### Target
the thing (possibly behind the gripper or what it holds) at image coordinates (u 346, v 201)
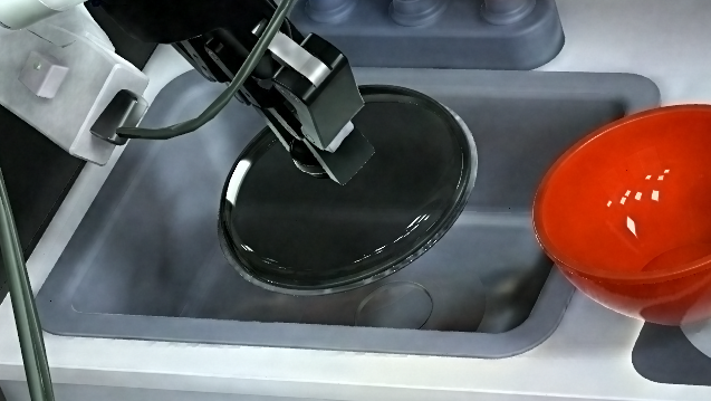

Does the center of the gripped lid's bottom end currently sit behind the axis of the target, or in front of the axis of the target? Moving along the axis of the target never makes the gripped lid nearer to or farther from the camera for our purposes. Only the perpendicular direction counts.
In front
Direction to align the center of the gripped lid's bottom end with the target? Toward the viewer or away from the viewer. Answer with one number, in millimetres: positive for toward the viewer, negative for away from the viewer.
-11.0
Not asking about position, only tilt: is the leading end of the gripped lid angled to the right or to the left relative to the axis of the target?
Right
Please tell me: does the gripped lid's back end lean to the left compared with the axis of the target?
Yes
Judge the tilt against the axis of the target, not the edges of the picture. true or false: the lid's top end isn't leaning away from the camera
true
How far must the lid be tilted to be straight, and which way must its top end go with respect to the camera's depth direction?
4.7 degrees, top end away from the camera
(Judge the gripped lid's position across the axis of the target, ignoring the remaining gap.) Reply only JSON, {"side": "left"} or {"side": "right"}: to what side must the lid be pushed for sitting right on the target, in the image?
{"side": "left"}
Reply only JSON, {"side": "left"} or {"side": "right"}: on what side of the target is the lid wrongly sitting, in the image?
{"side": "right"}
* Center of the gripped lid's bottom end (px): (347, 194)
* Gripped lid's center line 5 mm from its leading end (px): (344, 187)
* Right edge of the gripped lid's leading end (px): (473, 140)
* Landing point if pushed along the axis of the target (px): (354, 214)
